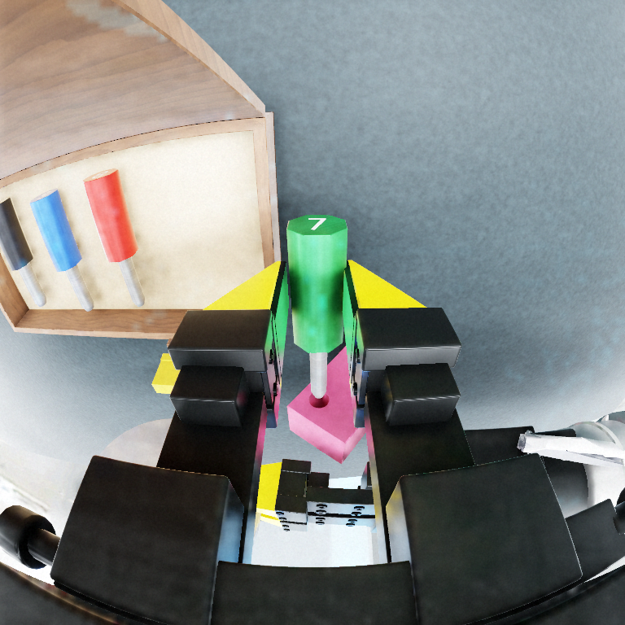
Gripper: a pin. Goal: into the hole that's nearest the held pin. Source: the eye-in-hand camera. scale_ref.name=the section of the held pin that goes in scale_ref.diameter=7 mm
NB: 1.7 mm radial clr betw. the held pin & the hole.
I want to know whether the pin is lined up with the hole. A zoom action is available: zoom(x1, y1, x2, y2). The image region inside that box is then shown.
zoom(250, 330, 400, 480)
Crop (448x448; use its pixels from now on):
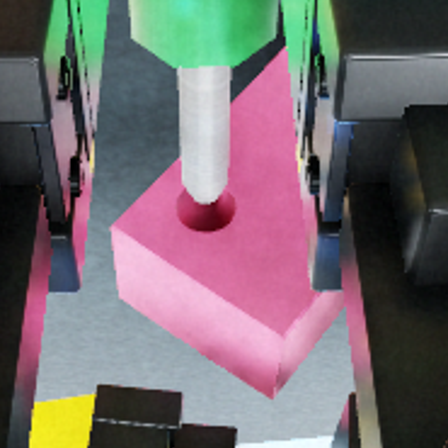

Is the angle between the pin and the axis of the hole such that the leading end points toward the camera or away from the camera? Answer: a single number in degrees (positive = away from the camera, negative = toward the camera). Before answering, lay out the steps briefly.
If it were straight, the pin would be seen about 35° from end-on
It's seen about 39° from end-on
Its back end leans 39 - 35 = 4° away from the camera, so its leading end points toward the camera
Answer: -4

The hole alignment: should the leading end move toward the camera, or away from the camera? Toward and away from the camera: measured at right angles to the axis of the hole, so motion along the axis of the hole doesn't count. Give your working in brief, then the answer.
Leading end at [205, 193], hole at [205, 207]
Gap along the axis ≈ 16.9 mm
Pushed straight in, it lands at [204, 251]
Its miss has a component of 43.9 px toward the camera
Scale that way ≈ 4.93 px/mm
Offset = 43.9 / 4.93 = 8.9 mm
Answer: away
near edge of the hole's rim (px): [205, 232]
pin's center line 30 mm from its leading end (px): [204, 49]
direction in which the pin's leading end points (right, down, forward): [0.02, 0.81, 0.59]
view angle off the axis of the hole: 34 deg
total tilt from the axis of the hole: 4 deg
